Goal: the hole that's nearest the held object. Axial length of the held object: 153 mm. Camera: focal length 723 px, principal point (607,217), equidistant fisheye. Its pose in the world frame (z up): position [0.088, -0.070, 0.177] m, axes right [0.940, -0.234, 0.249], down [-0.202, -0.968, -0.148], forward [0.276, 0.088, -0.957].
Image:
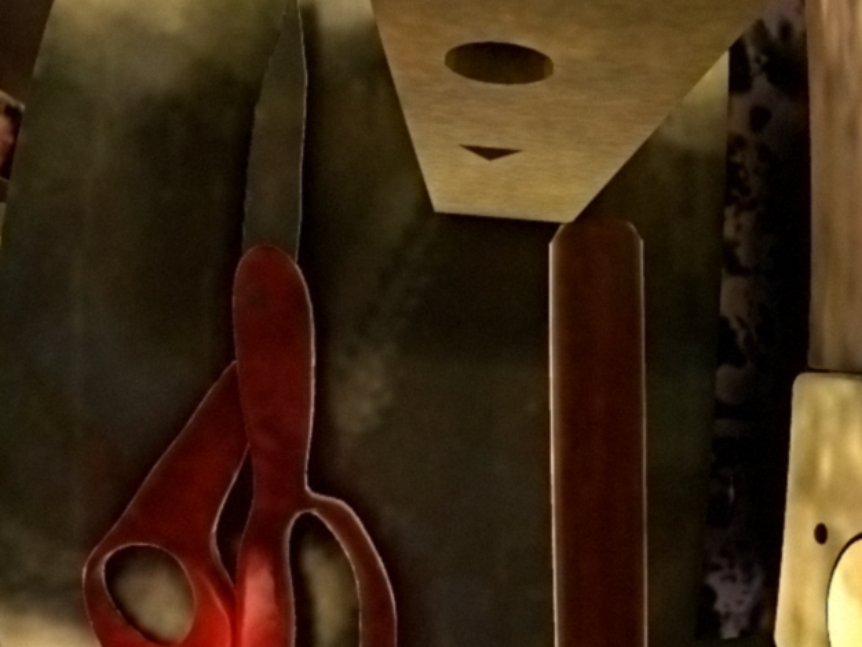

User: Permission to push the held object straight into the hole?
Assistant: Not yet. Swing the held object's back end 4 deg to the left, pivoting on its leading end. Move the held object 11.1 mm to the left and 4.4 mm away from the viewer. Then guide it straight in.
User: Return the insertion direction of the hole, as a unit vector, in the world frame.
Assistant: [0.30, 0.96, 0.00]
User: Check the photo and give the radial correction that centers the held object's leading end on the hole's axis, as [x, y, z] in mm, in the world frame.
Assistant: [-9.8, 3.1, -6.0]
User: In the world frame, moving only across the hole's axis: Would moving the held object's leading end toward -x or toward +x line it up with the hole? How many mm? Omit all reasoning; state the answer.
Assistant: -x, 9.8 mm
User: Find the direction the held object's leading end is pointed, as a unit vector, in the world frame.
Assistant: [0.24, 0.97, -0.04]
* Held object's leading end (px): (596,225)
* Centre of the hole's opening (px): (499,64)
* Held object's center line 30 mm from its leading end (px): (599,537)
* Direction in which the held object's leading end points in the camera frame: [-0.01, -0.98, 0.19]
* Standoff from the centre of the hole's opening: 17.2 mm
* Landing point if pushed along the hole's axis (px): (606,57)
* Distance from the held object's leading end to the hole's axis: 11.9 mm
